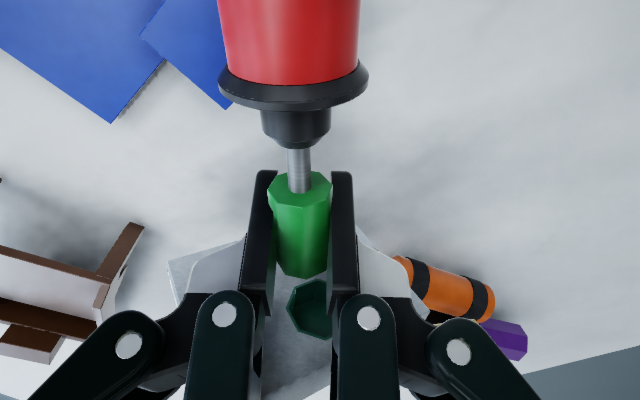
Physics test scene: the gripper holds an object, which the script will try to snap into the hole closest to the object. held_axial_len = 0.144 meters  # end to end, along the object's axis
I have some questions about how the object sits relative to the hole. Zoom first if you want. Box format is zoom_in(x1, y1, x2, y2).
zoom_in(40, 40, 400, 400)
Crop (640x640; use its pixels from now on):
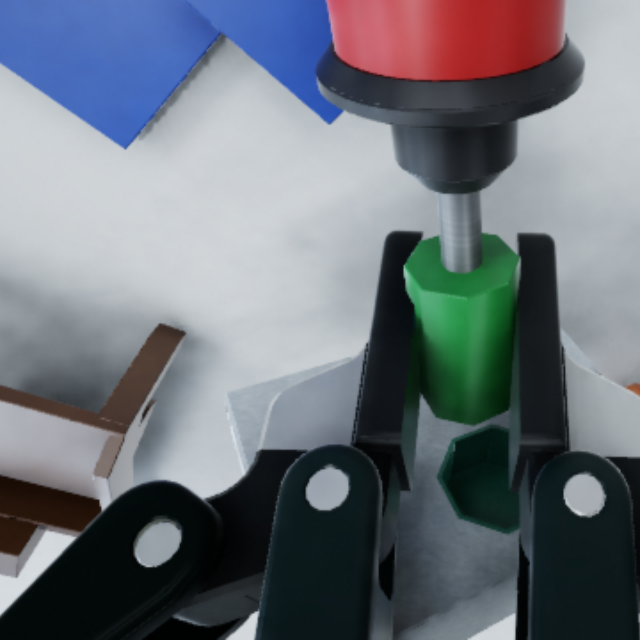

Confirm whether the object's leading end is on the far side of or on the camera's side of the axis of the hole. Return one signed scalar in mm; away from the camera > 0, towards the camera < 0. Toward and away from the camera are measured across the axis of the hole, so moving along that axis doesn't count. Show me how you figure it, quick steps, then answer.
Leading end at (469, 387), hole at (499, 474)
Gap along the axis ≈ 17.3 mm
Pushed straight in, it lands at (460, 446)
Its miss has a component of 20.5 px away from the camera
Scale that way ≈ 4.47 px/mm
Offset = 20.5 / 4.47 = 4.6 mm
=> 4.6

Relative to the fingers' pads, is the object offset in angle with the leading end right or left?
Right

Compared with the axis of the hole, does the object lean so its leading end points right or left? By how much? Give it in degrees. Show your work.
Leading end at (469, 387)
50 mm back along its center line: (454, 118)
If it were straight, that would be at (508, 123)
The difference has a component of 53.4 px left
At about 8.02 px/mm, that's 53.4 / 8.02 = 6.7 mm
Its rear end leans asin(6.7 / 50) = 8° that way, so its leading end points right
=> 8° right
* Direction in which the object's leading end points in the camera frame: [0.01, 0.78, 0.63]
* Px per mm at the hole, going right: 5.3
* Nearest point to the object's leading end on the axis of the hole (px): (512, 416)
